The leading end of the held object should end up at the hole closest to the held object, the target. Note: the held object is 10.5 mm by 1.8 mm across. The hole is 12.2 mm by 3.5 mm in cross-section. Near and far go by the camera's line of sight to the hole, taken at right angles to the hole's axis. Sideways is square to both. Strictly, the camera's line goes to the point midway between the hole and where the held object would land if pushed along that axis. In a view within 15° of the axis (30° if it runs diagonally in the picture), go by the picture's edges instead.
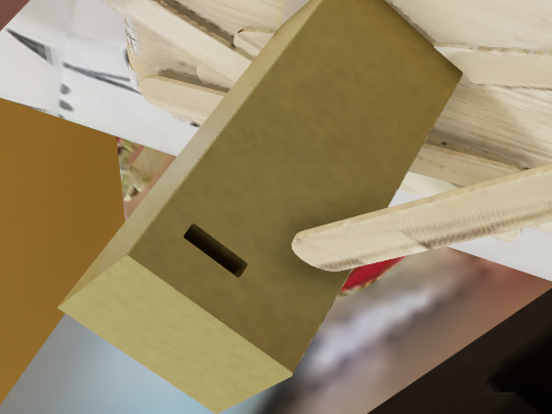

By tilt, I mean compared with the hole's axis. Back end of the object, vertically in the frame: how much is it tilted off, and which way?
12°, down

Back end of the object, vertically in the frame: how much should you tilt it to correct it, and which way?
12°, up

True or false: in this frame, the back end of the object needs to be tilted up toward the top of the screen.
True

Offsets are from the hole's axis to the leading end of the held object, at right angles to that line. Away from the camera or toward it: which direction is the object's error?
Away from the camera.

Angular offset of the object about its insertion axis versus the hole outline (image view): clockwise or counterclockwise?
counterclockwise

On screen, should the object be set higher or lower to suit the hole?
higher

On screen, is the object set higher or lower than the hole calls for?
lower
